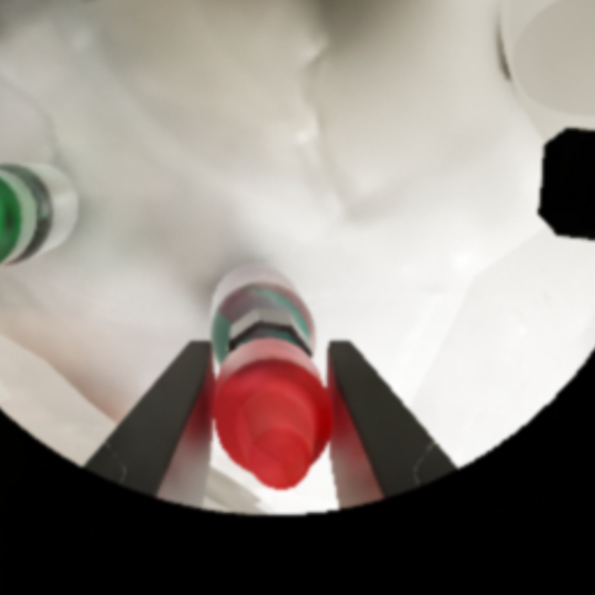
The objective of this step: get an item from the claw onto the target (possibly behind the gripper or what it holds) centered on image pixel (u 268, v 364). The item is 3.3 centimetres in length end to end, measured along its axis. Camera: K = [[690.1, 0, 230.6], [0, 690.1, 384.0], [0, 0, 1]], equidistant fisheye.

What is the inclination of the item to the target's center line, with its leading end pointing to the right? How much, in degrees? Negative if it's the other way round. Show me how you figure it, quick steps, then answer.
Leading end at (269, 393)
30 mm back along its center line: (271, 452)
If it were straight, that would be at (275, 456)
The difference has a component of 3.3 px to the left
At about 6.83 px/mm, that's 3.3 / 6.83 = 0.5 mm
Its tail end leans asin(0.5 / 30) = 1° that way, so its leading end points to the right
Answer: 1

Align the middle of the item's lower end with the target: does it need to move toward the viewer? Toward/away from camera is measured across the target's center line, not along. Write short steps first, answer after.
Leading end at (269, 393), target at (268, 364)
Gap along the axis ≈ 2.2 mm
Pushed straight on, it lands at (269, 389)
Its miss has a component of 25.7 px away from the viewer
Scale that way ≈ 5.06 px/mm
Offset = 25.7 / 5.06 = 5.1 mm
Answer: Yes

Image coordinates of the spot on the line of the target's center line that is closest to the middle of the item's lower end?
(268, 367)
